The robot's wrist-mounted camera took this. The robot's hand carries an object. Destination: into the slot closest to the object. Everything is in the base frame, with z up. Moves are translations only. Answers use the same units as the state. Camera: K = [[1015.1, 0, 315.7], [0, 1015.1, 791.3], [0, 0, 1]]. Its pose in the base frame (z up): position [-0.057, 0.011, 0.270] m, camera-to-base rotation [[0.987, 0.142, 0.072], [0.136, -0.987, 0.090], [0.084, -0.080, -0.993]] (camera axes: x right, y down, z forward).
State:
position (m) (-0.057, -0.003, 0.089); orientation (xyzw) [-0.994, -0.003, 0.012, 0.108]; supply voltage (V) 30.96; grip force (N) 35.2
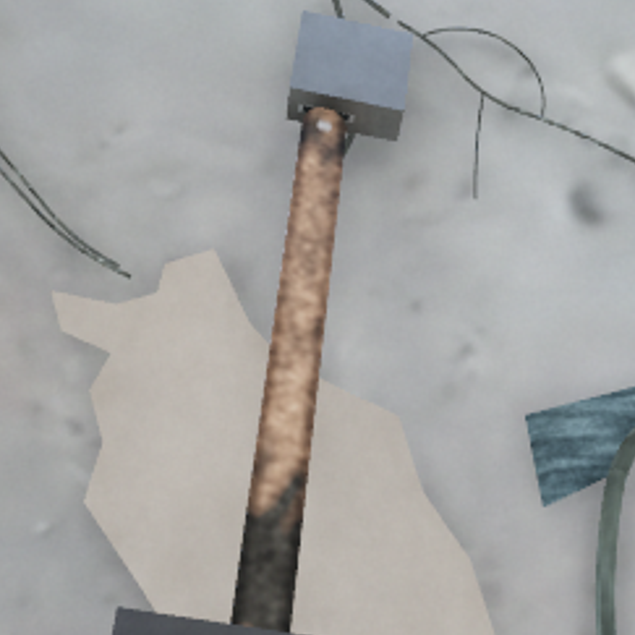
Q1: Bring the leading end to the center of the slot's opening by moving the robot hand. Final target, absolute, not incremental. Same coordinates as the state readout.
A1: (-0.057, -0.002, 0.087)
